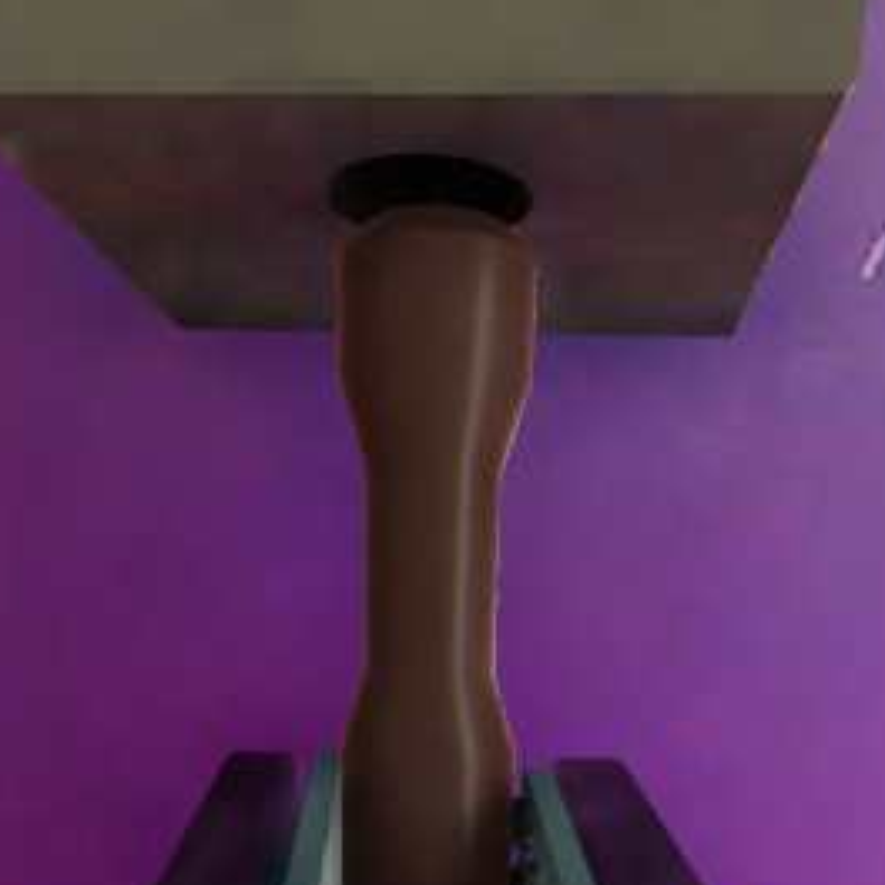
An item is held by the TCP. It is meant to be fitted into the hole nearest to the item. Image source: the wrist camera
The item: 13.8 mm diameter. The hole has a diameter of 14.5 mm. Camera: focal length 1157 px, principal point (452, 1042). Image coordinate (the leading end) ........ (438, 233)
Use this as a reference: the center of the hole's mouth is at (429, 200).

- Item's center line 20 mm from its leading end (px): (431, 545)
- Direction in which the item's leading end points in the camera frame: [0.03, -0.96, -0.29]
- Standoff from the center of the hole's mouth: 2.6 mm
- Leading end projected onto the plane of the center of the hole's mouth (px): (439, 190)
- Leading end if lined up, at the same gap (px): (428, 242)
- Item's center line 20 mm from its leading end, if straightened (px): (429, 545)
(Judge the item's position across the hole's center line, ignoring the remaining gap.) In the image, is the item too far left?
No
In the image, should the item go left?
Yes
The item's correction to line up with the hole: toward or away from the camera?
Away
